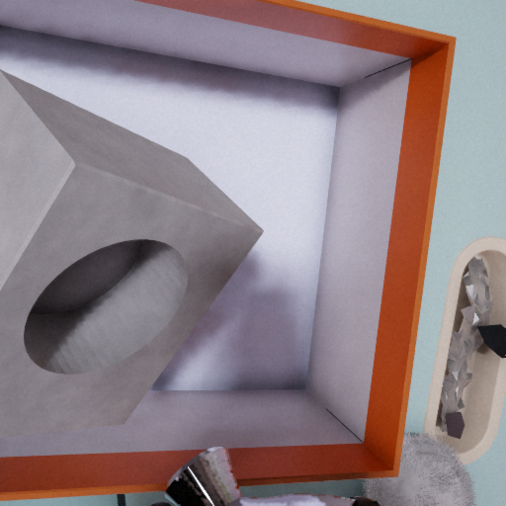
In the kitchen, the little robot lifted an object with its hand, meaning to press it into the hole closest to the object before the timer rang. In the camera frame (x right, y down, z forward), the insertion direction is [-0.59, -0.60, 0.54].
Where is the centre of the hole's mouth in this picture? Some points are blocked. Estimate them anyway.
(113, 310)

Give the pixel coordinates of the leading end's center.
(194, 467)

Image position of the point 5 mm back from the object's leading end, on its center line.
(210, 492)

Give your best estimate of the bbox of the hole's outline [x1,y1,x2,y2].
[23, 239, 188, 374]

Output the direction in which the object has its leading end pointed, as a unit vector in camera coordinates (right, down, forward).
[-0.60, -0.65, 0.47]

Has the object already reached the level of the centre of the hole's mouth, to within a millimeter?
No

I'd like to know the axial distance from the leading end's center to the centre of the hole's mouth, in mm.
35 mm

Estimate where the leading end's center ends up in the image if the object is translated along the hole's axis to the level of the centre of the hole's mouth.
(103, 330)

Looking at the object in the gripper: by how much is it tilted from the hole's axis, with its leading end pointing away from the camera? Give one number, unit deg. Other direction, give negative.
-5

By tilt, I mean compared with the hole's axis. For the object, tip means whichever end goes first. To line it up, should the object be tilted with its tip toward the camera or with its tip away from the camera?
Tilt it 5° with its tip away from the camera.

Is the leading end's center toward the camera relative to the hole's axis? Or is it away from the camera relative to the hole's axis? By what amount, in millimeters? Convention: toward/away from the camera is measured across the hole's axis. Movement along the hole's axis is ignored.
Away, 4 mm

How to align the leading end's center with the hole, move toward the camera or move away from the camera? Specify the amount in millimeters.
Toward, 4 mm
